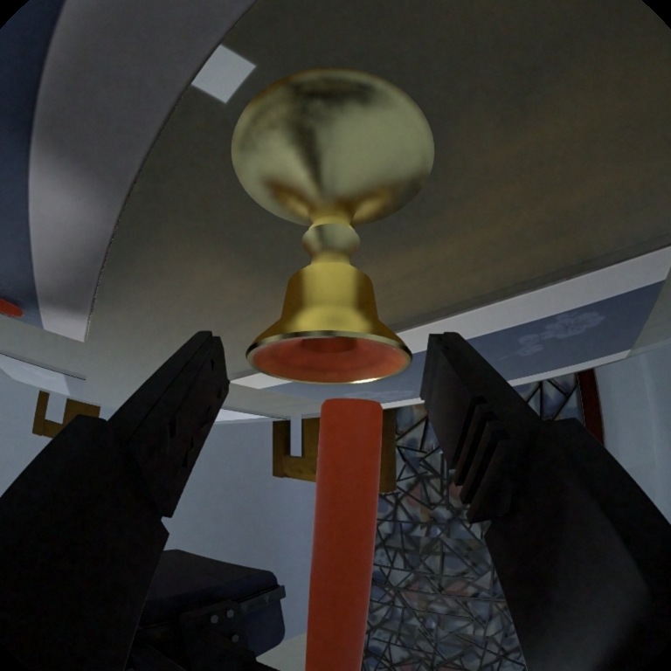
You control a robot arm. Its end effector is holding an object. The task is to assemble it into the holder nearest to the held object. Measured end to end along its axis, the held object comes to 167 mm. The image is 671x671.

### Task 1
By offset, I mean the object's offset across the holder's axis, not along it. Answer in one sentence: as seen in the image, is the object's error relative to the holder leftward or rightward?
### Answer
Its error is rightward.
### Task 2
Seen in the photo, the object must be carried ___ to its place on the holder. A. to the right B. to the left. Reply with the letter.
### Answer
B
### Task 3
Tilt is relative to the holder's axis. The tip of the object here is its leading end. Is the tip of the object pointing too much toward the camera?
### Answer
Yes
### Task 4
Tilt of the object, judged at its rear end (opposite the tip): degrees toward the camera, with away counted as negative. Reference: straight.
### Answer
-2°
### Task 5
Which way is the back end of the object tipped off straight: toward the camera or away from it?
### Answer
The back end is tipped away from the camera.
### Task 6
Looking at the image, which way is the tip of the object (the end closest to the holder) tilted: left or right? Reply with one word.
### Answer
right
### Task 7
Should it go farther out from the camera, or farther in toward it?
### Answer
Farther out from the camera, 5 mm.
